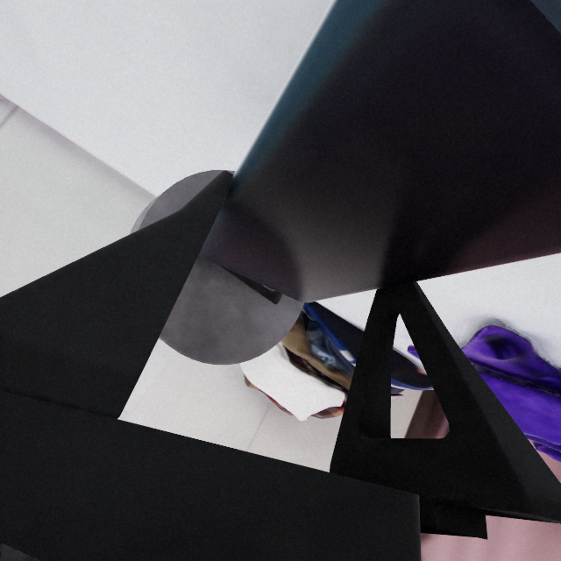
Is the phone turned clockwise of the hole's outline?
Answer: No.
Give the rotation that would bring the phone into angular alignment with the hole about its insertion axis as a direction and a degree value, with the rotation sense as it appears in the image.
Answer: clockwise 7 deg
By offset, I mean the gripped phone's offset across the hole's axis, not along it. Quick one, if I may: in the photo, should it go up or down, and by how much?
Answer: Up, 3.1 mm
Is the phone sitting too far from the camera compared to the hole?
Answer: Yes
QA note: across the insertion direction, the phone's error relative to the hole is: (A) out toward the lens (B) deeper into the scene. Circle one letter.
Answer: B
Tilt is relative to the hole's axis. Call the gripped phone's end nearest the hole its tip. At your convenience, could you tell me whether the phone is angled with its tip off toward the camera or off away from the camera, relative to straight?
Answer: Away
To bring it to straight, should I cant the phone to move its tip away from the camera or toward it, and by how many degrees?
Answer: Tip toward the camera, 11°
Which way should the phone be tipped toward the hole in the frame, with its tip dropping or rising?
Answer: rising
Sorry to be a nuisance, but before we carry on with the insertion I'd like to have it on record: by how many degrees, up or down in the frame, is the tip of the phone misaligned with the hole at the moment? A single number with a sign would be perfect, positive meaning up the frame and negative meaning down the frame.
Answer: -11°
